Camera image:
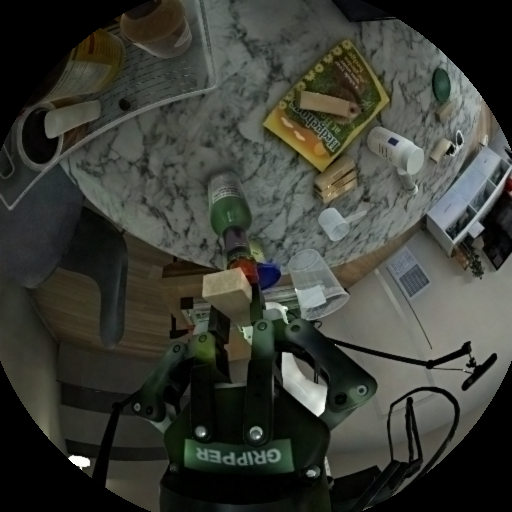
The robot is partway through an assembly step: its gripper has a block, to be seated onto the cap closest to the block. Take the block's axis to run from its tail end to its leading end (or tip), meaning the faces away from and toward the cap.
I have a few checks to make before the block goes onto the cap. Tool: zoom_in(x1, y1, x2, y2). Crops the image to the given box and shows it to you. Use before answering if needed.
zoom_in(180, 250, 280, 350)
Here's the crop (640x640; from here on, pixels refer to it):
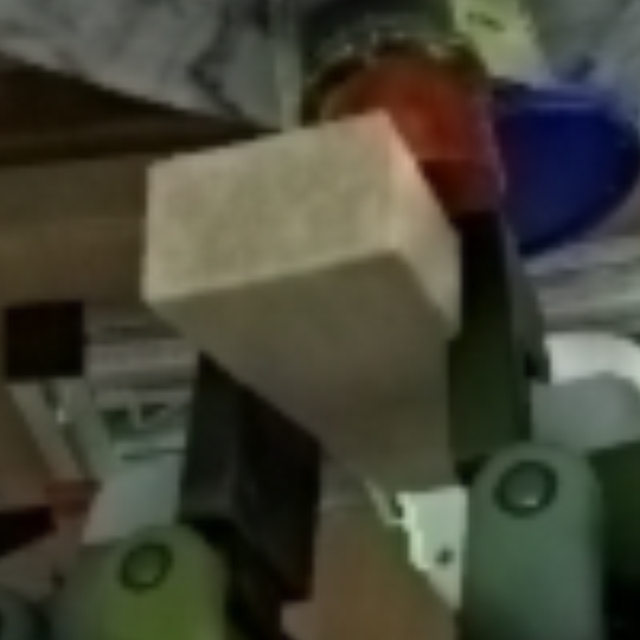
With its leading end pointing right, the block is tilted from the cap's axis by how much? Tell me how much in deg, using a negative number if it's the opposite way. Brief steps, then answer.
Leading end at (379, 286)
10 mm back along its center line: (387, 362)
If it were straight, that would be at (395, 358)
The difference has a component of 8.4 px left
At about 8.5 px/mm, that's 8.4 / 8.5 = 1.0 mm
Its tail end leans asin(1.0 / 10) = 6° that way, so its leading end points right
Final answer: 6
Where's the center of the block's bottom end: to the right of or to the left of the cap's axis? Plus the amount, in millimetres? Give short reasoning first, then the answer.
Leading end at (379, 286), cap at (421, 209)
Gap along the axis ≈ 12.5 mm
Pushed straight on, it lands at (362, 202)
Its miss has a component of 56.5 px left
Scale that way ≈ 7.76 px/mm
Offset = 56.5 / 7.76 = 7.3 mm
Final answer: 7.3 mm left
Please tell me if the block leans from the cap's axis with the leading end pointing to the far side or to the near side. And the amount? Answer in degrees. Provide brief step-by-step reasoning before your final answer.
If it were straight, the block would be seen about 61° from end-on
It's seen about 64° from end-on
Its tail end leans 64 - 61 = 3° to the far side, so its leading end points to the near side
Final answer: 3° to the near side
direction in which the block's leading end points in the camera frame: [-0.13, -0.79, 0.60]
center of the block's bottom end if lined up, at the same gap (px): (441, 291)
